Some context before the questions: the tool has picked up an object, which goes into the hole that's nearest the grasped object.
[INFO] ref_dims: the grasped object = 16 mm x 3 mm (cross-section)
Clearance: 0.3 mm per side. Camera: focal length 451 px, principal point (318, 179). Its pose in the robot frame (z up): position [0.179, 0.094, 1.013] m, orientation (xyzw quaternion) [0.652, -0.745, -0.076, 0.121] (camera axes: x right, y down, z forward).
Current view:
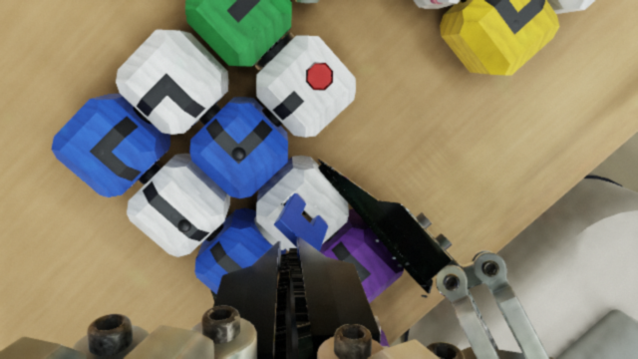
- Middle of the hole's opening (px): (303, 217)
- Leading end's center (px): (310, 208)
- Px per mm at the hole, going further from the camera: 2.6
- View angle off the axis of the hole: 21°
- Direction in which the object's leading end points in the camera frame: [0.18, -0.37, 0.91]
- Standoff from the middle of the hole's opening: 8.1 mm
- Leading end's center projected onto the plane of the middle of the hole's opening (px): (309, 200)
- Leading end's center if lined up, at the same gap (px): (304, 225)
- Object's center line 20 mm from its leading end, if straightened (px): (315, 230)
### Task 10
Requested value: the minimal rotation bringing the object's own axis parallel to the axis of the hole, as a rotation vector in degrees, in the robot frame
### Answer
[16, 4, 0]
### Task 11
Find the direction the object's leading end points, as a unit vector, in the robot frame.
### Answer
[0.08, -0.27, -0.96]
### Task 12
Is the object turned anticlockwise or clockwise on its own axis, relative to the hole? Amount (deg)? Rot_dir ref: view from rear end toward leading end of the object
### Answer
Anticlockwise, 1°
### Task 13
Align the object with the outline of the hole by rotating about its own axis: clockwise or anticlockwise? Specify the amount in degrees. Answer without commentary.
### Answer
Clockwise, 1°
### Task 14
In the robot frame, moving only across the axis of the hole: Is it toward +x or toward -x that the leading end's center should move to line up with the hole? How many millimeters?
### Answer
-x, 5.9 mm
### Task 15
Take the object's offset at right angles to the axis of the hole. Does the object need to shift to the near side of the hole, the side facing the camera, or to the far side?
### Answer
far
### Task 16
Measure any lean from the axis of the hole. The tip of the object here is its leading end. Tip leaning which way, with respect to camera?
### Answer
Toward the camera.
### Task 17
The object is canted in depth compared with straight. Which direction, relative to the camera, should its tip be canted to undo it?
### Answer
Away from the camera
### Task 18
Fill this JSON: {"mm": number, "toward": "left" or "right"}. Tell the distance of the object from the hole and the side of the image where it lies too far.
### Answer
{"mm": 3.0, "toward": "right"}
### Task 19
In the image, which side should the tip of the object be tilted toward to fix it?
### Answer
Left
